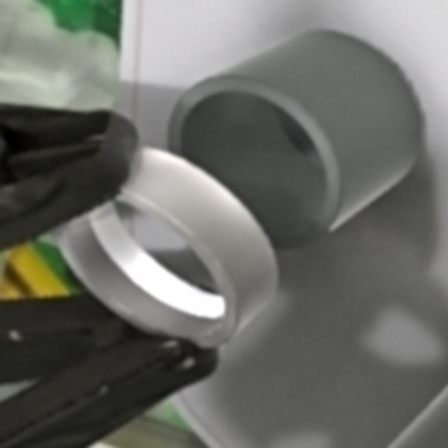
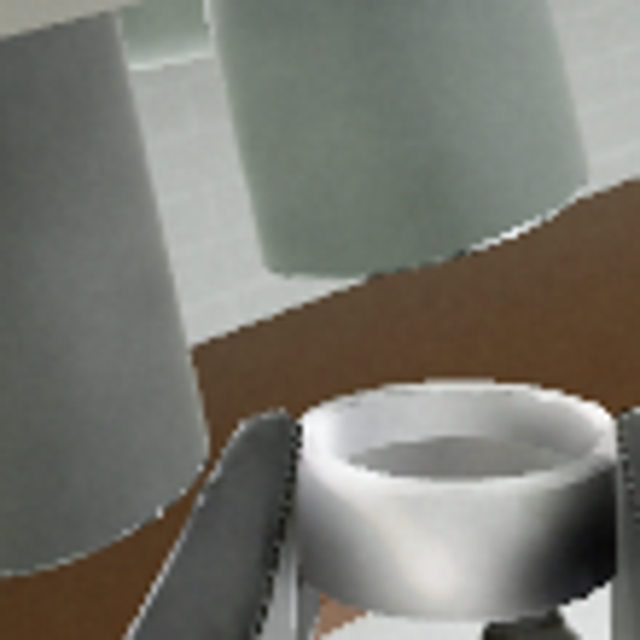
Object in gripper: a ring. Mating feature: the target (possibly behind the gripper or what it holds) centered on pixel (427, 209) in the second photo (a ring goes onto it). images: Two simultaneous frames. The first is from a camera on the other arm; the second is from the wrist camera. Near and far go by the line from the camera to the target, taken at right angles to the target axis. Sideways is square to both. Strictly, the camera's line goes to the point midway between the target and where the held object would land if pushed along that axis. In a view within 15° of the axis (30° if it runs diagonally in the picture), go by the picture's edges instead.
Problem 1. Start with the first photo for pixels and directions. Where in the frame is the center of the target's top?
(253, 166)
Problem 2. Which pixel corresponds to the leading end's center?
(188, 230)
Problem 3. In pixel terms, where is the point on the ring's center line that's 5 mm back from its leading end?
(160, 254)
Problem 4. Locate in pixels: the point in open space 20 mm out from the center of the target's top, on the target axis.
(155, 226)
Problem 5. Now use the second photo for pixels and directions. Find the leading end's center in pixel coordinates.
(457, 428)
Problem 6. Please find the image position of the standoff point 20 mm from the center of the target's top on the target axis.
(487, 472)
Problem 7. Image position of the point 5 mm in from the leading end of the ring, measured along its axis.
(457, 500)
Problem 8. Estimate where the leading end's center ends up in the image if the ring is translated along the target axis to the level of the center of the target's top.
(407, 206)
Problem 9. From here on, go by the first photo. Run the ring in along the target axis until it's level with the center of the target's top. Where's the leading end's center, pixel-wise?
(270, 178)
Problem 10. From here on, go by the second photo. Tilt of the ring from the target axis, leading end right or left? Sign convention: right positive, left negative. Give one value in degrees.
+14
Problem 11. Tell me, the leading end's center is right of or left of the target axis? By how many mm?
1 mm left
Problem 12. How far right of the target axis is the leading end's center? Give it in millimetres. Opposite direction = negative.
-1
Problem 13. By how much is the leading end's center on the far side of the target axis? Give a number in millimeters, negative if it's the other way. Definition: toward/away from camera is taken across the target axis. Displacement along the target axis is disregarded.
+2
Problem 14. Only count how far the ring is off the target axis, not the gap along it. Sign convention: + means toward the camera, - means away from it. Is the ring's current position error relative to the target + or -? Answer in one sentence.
The error is -.
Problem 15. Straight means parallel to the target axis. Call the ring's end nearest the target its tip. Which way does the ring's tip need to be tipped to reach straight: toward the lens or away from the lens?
Toward the lens, by 7°.
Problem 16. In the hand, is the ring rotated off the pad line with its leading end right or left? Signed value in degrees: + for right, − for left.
0
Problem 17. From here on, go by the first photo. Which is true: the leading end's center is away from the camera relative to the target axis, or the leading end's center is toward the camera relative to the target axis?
Toward
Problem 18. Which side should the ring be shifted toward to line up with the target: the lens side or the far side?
the far side
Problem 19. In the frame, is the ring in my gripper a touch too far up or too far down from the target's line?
down
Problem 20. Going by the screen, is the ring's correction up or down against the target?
The correction is up on the screen.
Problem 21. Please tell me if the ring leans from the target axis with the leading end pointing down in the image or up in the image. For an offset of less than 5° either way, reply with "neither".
Up
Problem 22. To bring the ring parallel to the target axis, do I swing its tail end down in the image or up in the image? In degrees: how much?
7° up
